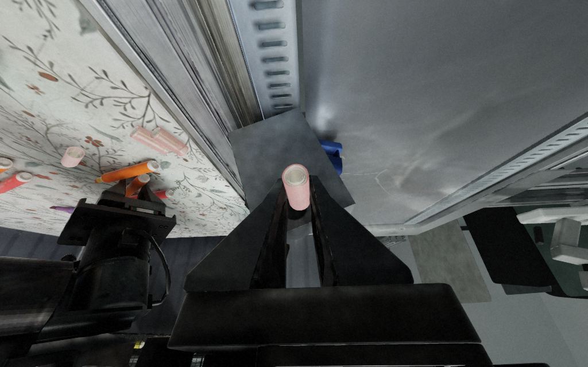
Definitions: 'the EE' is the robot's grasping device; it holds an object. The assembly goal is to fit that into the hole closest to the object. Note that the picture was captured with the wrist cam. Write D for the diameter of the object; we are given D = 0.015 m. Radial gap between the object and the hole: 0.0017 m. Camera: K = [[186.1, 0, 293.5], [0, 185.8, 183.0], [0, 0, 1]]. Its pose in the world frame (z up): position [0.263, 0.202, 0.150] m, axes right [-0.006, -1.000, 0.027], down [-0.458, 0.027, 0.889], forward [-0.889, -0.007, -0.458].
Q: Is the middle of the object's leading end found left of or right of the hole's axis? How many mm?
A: Right, 4.9 mm

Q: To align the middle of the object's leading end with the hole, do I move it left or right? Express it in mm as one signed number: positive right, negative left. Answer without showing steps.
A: -4.9

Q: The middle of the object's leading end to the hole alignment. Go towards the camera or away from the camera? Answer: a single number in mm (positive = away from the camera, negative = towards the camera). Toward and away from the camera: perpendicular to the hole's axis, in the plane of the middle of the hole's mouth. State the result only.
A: -1.9

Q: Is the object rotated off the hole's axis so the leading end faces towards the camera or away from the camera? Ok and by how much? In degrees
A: Towards, 1 degree

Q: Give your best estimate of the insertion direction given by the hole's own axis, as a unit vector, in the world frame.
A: [-1.00, -0.10, 0.00]

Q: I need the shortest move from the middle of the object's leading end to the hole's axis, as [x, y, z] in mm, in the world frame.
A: [-0.4, 4.4, 2.9]

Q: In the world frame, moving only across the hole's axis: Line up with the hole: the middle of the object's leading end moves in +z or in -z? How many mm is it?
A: +z, 2.9 mm

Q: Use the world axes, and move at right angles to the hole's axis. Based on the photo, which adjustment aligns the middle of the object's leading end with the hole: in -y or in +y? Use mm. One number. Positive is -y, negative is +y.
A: -4.4

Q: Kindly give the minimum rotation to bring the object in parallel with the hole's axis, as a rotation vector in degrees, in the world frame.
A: [0, -1, 1]

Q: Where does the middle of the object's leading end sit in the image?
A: (299, 200)

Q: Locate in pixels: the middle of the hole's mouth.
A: (294, 207)

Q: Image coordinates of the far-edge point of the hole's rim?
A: (291, 196)

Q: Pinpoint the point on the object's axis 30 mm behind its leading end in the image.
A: (296, 179)

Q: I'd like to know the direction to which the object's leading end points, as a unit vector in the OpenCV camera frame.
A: [0.09, 0.48, 0.87]

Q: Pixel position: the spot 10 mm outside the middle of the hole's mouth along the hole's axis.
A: (292, 202)

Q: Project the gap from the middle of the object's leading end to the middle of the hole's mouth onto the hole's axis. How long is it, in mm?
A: 6.0 mm

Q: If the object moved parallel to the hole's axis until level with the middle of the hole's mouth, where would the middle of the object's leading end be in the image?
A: (300, 203)

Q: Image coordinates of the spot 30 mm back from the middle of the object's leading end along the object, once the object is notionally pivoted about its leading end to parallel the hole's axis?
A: (295, 180)
